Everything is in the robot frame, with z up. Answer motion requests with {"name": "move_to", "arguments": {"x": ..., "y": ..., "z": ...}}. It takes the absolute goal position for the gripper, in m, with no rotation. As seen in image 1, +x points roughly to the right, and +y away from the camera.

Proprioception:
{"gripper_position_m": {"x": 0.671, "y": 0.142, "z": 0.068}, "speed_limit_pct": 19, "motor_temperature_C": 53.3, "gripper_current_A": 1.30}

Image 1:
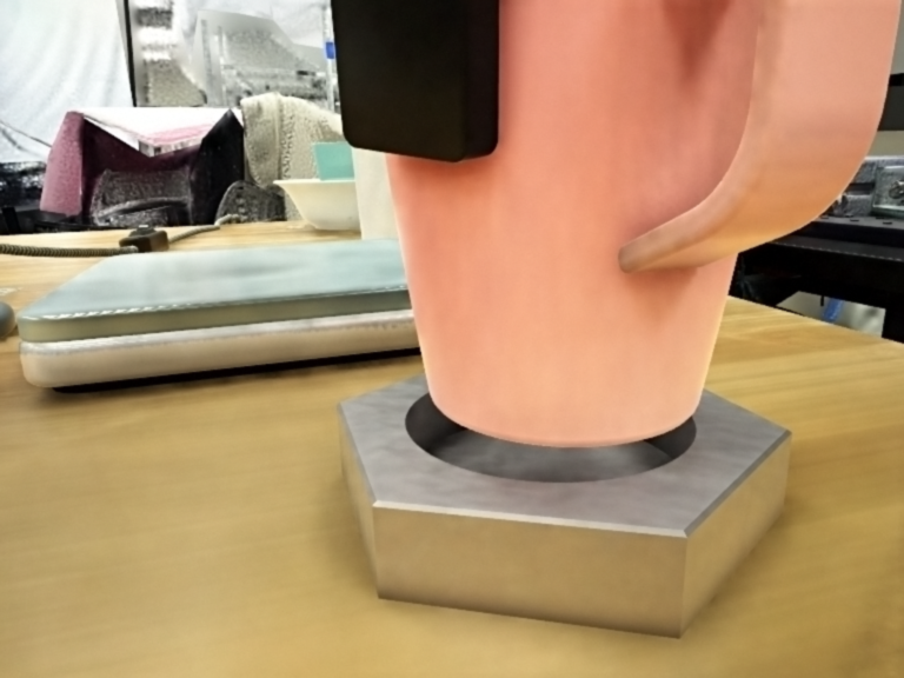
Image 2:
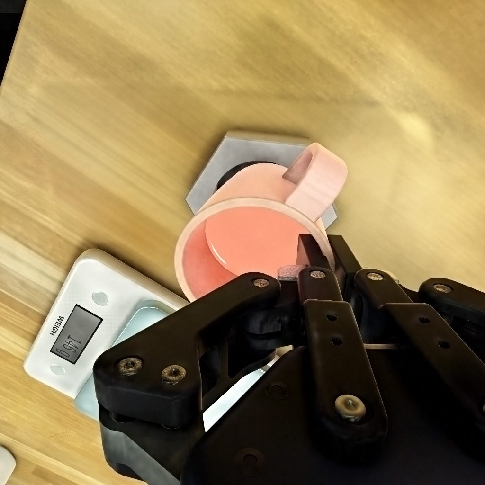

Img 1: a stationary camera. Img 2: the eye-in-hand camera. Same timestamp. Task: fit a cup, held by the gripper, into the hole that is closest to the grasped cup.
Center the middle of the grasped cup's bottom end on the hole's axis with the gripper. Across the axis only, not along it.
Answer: {"name": "move_to", "arguments": {"x": 0.669, "y": 0.149, "z": 0.068}}
